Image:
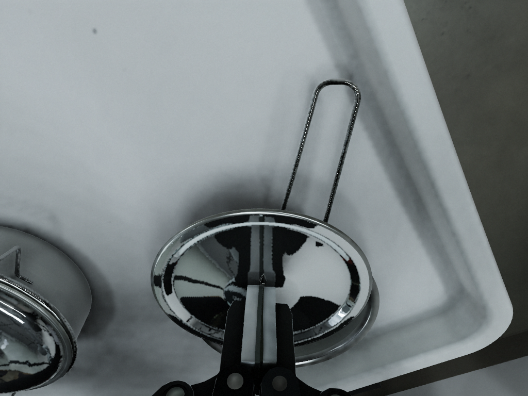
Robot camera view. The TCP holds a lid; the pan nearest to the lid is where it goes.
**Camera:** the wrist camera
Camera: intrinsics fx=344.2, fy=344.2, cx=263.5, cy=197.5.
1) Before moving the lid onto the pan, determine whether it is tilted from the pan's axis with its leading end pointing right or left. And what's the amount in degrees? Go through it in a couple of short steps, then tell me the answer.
Leading end at (261, 288)
10 mm back along its center line: (261, 307)
If it were straight, that would be at (261, 305)
The difference has a component of 0.4 px left
At about 2.28 px/mm, that's 0.4 / 2.28 = 0.2 mm
Its back end leans asin(0.2 / 10) = 1° that way, so its leading end points right
=> right, 1°

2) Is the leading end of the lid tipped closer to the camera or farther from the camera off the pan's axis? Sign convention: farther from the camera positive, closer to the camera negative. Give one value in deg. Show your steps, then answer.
Leading end at (261, 288)
10 mm back along its center line: (261, 307)
If it were straight, that would be at (261, 305)
The difference has a component of 1.7 px farther from the camera
At about 1.56 px/mm, that's 1.7 / 1.56 = 1.1 mm
Its back end leans asin(1.1 / 10) = 6° that way, so its leading end points closer to the camera
=> -6

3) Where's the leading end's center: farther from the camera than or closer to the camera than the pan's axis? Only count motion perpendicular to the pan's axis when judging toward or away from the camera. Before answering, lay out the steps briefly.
Leading end at (261, 288), pan at (284, 313)
Gap along the axis ≈ 7.3 mm
Pushed straight on, it lands at (261, 277)
Its miss has a component of 36.9 px closer to the camera
Scale that way ≈ 1.4 px/mm
Offset = 36.9 / 1.4 = 26.4 mm
=> closer

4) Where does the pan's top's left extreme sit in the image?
(189, 316)

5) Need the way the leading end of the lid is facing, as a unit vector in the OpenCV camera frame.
[0.01, -0.62, 0.79]

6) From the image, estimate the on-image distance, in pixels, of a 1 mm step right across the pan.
1.9

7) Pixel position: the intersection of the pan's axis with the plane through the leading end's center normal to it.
(284, 325)

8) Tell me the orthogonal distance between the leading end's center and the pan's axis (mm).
28.5 mm
